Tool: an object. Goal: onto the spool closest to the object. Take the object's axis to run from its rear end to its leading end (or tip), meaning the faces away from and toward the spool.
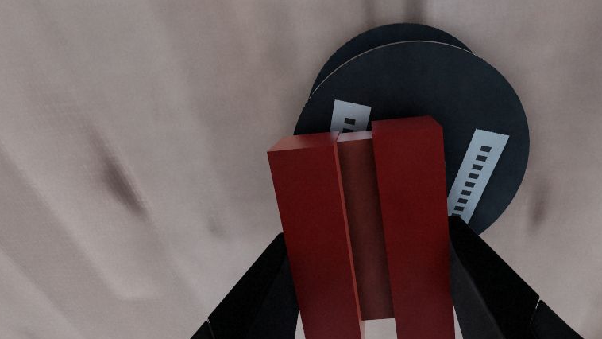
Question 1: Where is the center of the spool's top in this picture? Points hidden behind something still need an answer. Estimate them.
(407, 172)
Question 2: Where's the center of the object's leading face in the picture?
(366, 235)
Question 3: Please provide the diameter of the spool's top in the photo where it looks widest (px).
244
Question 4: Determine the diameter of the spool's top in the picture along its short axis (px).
215
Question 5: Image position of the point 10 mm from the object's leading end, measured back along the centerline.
(365, 251)
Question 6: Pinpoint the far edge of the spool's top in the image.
(411, 260)
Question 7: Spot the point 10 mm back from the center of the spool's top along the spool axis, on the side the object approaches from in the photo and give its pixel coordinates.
(410, 189)
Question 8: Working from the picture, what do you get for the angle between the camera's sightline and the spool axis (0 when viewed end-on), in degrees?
28
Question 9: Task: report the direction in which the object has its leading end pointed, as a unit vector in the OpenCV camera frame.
[0.03, -0.43, 0.90]
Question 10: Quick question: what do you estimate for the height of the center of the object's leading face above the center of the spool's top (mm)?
10.0
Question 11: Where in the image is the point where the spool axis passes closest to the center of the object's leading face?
(410, 189)
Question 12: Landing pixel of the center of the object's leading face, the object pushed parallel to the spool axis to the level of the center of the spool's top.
(366, 217)
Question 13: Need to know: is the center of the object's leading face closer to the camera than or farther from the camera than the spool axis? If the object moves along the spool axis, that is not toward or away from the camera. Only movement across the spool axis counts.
farther
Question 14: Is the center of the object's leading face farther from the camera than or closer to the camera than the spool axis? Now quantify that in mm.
14.8 mm farther
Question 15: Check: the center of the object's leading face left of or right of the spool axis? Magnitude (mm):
14.3 mm left
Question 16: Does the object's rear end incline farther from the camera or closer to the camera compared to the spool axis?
closer
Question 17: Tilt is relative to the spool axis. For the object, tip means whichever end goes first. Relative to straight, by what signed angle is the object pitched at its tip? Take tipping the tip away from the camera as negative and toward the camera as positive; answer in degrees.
-11°
